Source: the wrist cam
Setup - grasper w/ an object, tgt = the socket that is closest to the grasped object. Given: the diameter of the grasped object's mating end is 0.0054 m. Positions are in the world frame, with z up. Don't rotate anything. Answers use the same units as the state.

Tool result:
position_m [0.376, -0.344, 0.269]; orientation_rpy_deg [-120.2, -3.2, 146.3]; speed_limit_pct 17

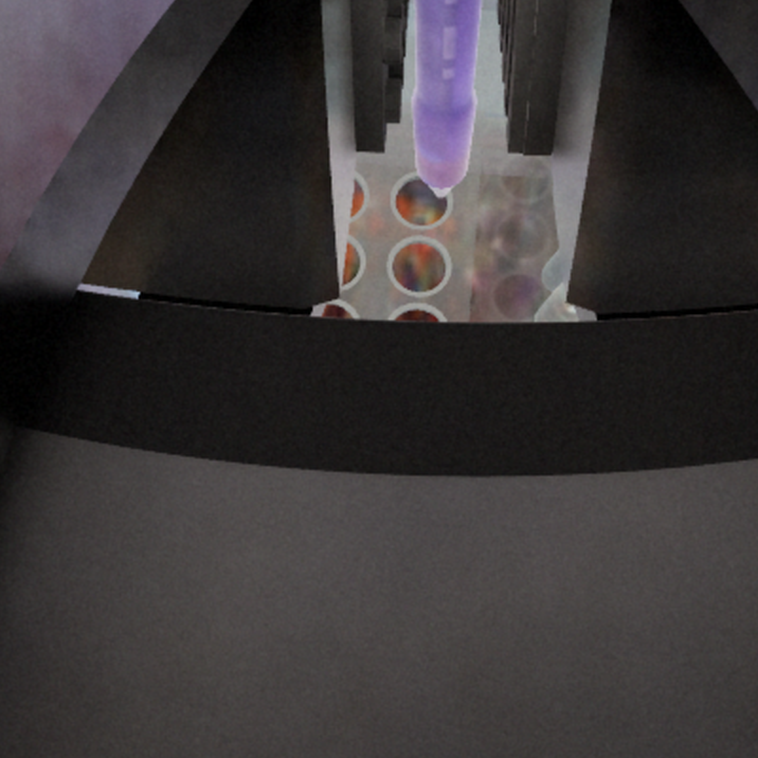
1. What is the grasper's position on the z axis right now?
0.269 m
